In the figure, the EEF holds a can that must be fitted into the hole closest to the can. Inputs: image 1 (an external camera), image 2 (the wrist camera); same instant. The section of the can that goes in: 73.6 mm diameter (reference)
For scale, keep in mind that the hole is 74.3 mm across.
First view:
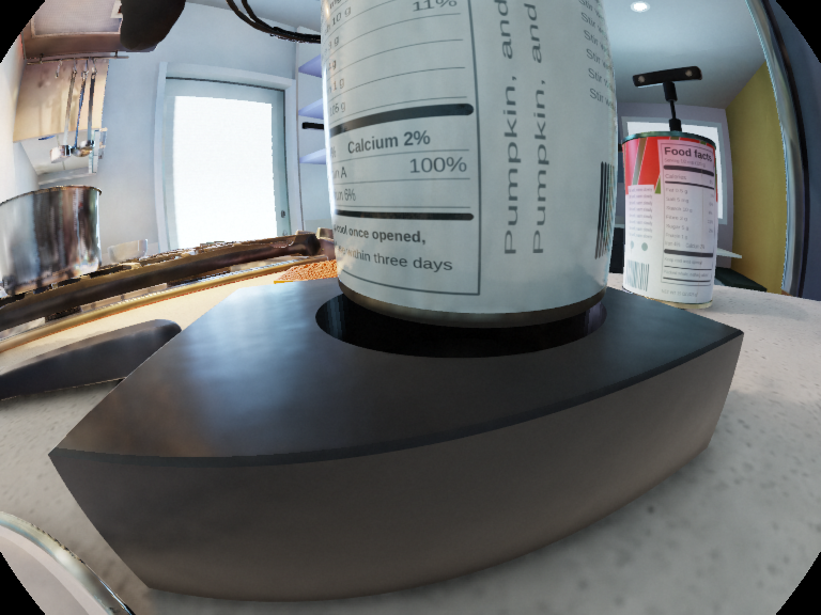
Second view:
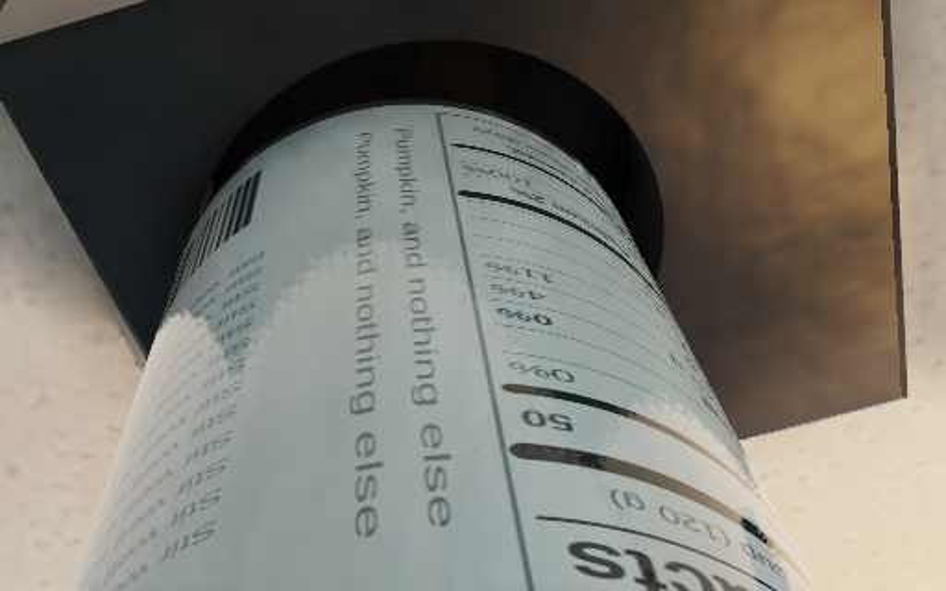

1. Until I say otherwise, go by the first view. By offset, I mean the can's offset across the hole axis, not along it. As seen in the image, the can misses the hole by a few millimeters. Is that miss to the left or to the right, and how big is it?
To the right, 3.3 mm
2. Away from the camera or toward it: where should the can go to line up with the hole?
Toward it
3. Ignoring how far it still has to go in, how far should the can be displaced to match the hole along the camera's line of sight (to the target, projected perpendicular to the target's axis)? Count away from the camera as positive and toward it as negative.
-7.7 mm
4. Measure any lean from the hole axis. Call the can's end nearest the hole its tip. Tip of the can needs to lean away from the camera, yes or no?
No
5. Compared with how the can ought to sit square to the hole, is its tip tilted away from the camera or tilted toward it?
Away from the camera
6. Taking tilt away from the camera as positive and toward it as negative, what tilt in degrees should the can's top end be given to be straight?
+8°
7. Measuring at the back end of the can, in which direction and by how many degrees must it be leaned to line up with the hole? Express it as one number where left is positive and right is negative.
+2°
